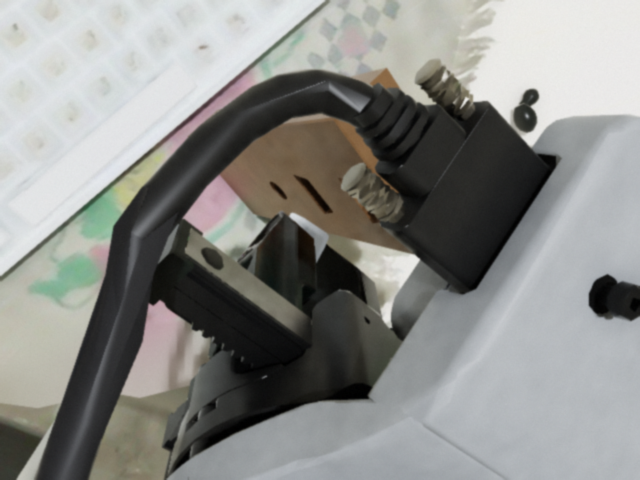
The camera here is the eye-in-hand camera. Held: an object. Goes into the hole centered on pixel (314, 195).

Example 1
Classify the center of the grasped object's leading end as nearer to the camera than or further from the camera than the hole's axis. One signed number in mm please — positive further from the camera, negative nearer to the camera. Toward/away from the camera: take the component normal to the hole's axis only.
-12.8
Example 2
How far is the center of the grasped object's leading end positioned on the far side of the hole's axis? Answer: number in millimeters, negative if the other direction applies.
-12.8
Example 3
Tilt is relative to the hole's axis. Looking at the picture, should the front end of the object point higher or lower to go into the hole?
lower
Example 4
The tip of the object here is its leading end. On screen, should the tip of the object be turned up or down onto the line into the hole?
down
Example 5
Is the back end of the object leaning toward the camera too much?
Yes
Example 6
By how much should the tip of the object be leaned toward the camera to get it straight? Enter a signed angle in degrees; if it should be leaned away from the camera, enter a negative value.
3°
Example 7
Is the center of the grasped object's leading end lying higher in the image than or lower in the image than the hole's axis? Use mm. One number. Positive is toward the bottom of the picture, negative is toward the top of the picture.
6.7
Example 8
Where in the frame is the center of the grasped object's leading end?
(313, 222)
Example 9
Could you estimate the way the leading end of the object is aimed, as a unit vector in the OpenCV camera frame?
[0.41, -0.87, 0.26]
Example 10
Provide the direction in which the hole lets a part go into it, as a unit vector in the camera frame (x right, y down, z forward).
[0.68, -0.69, 0.24]
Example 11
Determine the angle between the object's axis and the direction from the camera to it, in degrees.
74
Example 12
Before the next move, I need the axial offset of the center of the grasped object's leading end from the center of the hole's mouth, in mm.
11.1
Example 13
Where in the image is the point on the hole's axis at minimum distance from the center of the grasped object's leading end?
(294, 215)
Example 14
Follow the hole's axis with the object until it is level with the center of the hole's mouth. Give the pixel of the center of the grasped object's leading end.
(335, 201)
